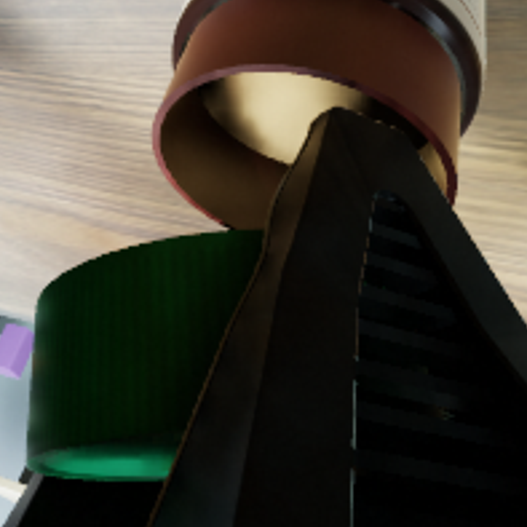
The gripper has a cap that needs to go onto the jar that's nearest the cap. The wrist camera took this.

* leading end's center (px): [227, 308]
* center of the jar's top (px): [293, 175]
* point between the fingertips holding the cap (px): [248, 224]
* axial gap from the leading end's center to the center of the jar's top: 26 mm
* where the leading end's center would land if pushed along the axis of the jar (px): [260, 191]
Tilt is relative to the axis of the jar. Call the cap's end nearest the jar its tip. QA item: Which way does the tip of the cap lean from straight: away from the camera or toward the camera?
The tip leans 4° toward the camera.
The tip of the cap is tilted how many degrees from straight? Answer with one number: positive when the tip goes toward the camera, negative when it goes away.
+4°
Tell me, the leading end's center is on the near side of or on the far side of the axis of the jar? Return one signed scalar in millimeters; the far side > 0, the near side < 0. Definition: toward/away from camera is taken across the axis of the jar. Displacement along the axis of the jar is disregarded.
8
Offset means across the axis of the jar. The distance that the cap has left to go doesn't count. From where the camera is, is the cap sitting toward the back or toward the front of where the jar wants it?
back
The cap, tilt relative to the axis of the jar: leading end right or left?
left
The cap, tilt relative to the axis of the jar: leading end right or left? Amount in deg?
left, 20°
